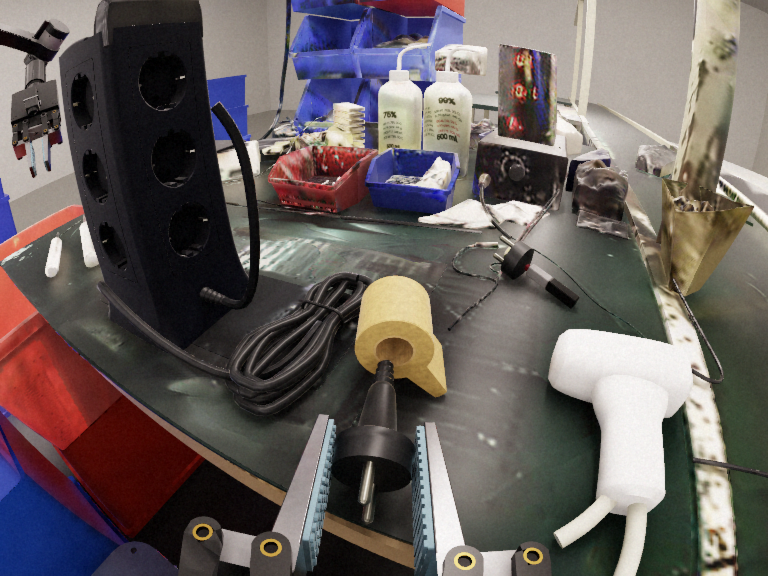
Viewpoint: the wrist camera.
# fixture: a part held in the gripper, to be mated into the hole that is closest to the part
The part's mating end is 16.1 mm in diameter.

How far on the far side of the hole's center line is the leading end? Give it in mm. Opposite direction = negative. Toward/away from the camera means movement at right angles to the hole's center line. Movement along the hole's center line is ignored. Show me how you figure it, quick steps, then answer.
Leading end at (386, 362), hole at (394, 351)
Gap along the axis ≈ 1.9 mm
Pushed straight in, it lands at (386, 359)
Its miss has a component of 8.1 px further from the camera
Scale that way ≈ 1.43 px/mm
Offset = 8.1 / 1.43 = 5.7 mm
Answer: +5.7

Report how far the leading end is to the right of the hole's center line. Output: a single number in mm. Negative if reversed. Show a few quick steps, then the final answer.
Leading end at (386, 362), hole at (394, 351)
Gap along the axis ≈ 1.9 mm
Pushed straight in, it lands at (386, 359)
Its miss has a component of 8.0 px to the left
Scale that way ≈ 1.97 px/mm
Offset = 8.0 / 1.97 = 4.1 mm
Answer: -4.1

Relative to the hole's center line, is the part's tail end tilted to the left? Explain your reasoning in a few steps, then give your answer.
Leading end at (386, 362)
50 mm back along its center line: (375, 444)
If it were straight, that would be at (381, 444)
The difference has a component of 6.7 px to the left
At about 2.4 px/mm, that's 6.7 / 2.4 = 2.8 mm
Its tail end leans asin(2.8 / 50) = 3° that way, so its leading end points to the right
Answer: yes
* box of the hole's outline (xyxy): [375, 337, 413, 365]
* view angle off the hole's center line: 43 degrees
